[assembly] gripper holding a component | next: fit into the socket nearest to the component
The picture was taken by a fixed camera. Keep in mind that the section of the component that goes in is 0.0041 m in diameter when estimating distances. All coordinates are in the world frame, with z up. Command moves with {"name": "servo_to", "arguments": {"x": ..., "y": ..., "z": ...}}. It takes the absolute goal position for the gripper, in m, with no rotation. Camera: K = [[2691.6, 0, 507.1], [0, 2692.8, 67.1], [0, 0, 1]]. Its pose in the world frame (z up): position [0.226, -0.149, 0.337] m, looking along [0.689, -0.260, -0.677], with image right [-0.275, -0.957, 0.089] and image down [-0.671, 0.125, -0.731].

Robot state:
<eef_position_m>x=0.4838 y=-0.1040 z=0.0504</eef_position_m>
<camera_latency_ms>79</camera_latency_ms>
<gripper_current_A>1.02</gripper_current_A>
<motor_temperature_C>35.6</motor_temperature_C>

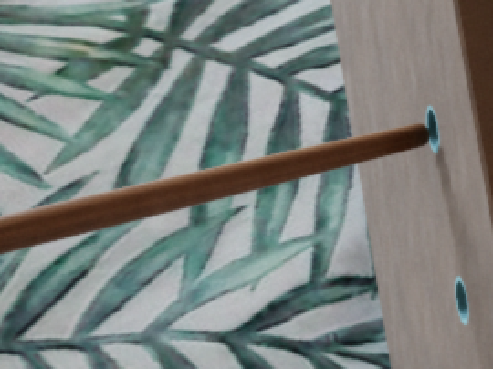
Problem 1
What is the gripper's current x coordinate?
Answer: 0.4838 m
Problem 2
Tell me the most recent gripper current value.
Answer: 1.02 A
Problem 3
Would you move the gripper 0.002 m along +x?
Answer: {"name": "servo_to", "arguments": {"x": 0.4858, "y": -0.1040, "z": 0.0504}}
